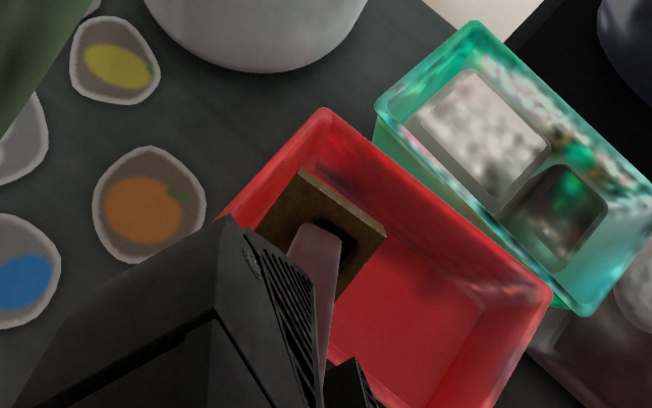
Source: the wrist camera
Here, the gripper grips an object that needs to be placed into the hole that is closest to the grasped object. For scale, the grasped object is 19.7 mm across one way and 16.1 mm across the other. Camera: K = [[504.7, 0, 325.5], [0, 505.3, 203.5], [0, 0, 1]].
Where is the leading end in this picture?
(316, 245)
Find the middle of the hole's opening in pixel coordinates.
(328, 247)
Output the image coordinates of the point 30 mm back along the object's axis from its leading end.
(309, 269)
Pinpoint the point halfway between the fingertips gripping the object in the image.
(288, 349)
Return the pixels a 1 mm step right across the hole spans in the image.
2.3
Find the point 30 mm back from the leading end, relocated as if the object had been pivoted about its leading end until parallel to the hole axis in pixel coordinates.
(312, 270)
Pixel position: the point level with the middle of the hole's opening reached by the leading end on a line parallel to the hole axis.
(316, 245)
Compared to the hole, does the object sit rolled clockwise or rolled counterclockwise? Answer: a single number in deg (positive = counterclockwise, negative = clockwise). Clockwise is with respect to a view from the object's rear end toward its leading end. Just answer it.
+10
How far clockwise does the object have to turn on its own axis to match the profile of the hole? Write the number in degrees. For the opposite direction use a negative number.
+10
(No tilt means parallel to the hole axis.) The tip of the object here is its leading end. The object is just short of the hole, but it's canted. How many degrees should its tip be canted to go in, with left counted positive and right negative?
+2°
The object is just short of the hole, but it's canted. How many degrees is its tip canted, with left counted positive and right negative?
-2°
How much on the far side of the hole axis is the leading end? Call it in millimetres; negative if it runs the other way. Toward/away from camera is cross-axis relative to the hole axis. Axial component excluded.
-0.2
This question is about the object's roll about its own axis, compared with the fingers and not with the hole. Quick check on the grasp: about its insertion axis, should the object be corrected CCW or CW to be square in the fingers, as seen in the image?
CW
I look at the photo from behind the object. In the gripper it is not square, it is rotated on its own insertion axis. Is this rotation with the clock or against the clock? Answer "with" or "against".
against
